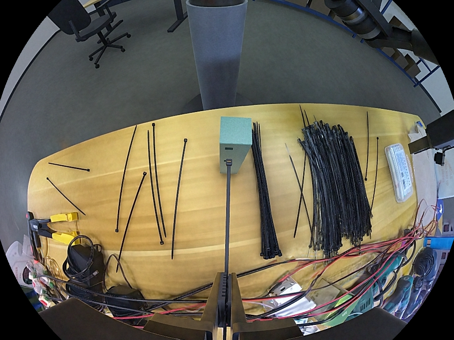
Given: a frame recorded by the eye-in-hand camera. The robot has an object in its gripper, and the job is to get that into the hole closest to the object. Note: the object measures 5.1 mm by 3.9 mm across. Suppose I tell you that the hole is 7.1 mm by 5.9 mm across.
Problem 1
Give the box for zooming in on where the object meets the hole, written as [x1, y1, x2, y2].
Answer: [170, 100, 270, 200]
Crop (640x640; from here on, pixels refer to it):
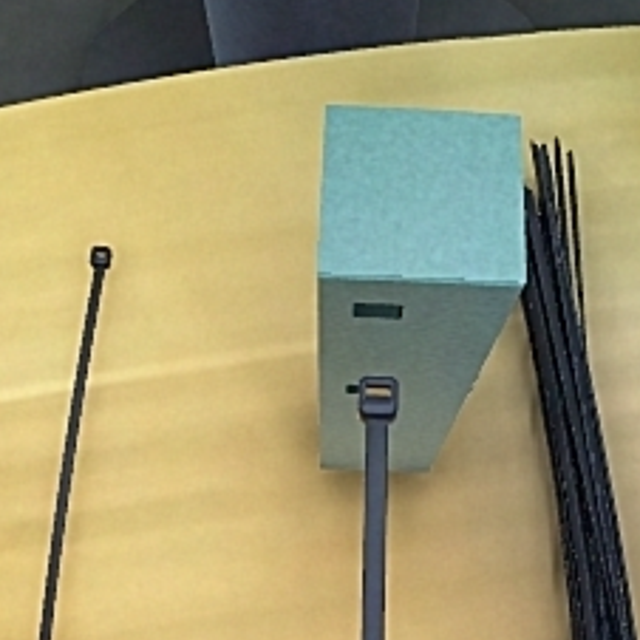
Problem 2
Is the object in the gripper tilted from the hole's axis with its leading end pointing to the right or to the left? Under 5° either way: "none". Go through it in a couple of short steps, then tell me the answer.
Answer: Leading end at (378,380)
30 mm back along its center line: (373,609)
If it were straight, that would be at (372,612)
The difference has a component of 1.2 px to the right
At about 8.1 px/mm, that's 1.2 / 8.1 = 0.1 mm
Its back end leans asin(0.1 / 30) = 0° that way
Answer: none
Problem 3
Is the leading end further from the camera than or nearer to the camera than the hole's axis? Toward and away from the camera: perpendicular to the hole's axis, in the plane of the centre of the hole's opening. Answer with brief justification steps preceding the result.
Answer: Leading end at (378,380), hole at (377,311)
Gap along the axis ≈ 12.2 mm
Pushed straight in, it lands at (380,293)
Its miss has a component of 17.7 px nearer to the camera
Scale that way ≈ 2.55 px/mm
Offset = 17.7 / 2.55 = 6.9 mm
Answer: Nearer
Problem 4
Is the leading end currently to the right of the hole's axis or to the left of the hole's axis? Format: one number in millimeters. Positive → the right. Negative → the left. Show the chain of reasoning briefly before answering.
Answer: Leading end at (378,380), hole at (377,311)
Gap along the axis ≈ 12.2 mm
Pushed straight in, it lands at (380,293)
Its miss has a component of 2.5 px to the right
Scale that way ≈ 7.32 px/mm
Offset = 2.5 / 7.32 = 0.3 mm
Answer: 0.3
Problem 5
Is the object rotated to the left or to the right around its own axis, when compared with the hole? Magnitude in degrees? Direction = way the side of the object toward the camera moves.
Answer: Can't tell exactly from this view: somewhere between 7° left and 27° right. I'd look again from closer, or from another side.
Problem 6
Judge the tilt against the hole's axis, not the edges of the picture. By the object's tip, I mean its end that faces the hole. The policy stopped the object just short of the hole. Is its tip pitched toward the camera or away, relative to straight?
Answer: Its tip is pitched away from the camera.
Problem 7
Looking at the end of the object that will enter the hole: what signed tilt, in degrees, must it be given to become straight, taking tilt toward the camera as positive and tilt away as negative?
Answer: 6°
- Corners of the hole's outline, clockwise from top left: (352,302), (404,304), (401,319), (351,317)
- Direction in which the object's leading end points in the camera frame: [0.02, -0.95, 0.32]
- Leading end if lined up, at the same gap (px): (375,394)
